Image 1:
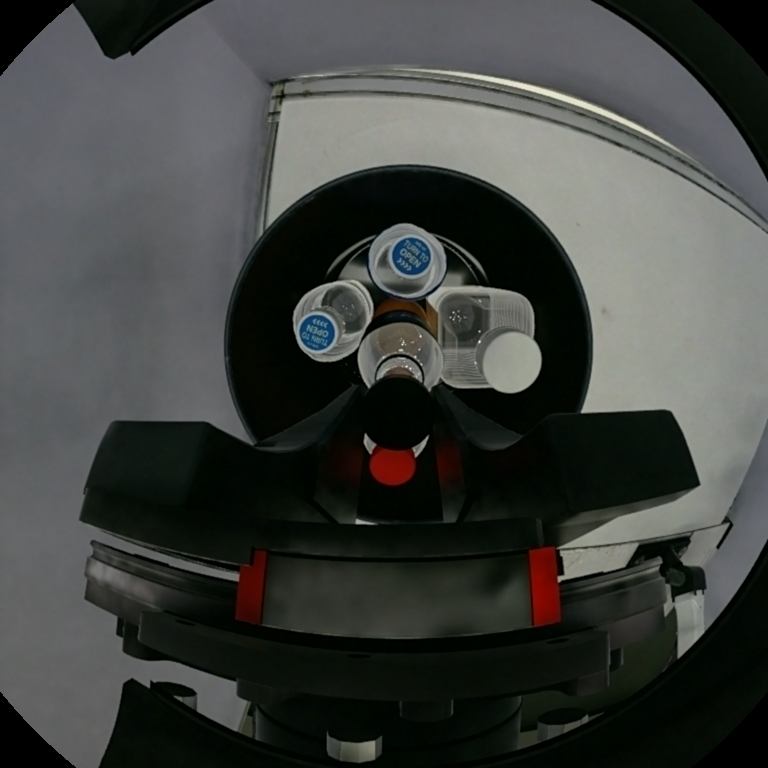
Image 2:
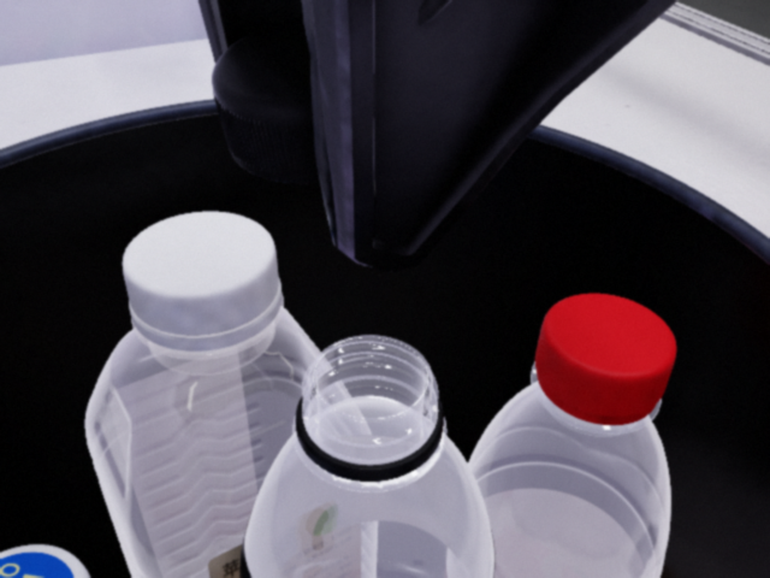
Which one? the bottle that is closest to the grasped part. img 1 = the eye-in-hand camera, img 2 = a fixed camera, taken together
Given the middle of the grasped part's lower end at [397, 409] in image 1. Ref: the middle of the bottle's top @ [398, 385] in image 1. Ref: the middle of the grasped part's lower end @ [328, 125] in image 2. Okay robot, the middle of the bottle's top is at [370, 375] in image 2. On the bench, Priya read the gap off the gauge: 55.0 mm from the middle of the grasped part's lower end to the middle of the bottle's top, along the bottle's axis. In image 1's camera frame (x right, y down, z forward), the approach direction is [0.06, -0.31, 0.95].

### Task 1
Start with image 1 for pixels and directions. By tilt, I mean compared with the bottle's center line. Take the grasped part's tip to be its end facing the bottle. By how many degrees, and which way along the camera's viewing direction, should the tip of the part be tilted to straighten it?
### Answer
9.5° toward the camera
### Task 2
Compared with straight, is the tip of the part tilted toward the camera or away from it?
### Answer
The tip is tilted 9.5° away from the camera.
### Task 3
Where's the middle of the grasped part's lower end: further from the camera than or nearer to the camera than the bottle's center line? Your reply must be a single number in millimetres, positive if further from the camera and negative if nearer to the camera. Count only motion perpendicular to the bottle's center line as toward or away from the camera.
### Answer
-7.5
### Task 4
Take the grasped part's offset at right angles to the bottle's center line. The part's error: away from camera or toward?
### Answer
Toward the camera.
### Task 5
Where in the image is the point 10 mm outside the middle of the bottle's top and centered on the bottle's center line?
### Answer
[398, 390]
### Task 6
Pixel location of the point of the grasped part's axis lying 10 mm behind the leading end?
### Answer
[397, 414]
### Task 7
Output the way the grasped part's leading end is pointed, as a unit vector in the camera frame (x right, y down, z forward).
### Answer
[0.06, -0.15, 0.99]
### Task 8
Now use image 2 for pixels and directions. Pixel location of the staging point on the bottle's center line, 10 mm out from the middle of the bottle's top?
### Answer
[371, 337]
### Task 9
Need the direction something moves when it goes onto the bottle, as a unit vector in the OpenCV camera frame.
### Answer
[-0.02, 0.79, 0.61]
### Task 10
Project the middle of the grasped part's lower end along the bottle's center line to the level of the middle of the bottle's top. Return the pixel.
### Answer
[335, 386]
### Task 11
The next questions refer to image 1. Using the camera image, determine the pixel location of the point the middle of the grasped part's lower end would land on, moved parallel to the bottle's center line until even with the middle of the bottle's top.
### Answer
[400, 372]
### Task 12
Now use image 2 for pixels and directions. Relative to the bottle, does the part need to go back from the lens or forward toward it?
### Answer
Back from the lens, 3.0 mm.
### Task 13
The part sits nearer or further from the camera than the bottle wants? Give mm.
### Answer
Nearer, 3.0 mm.
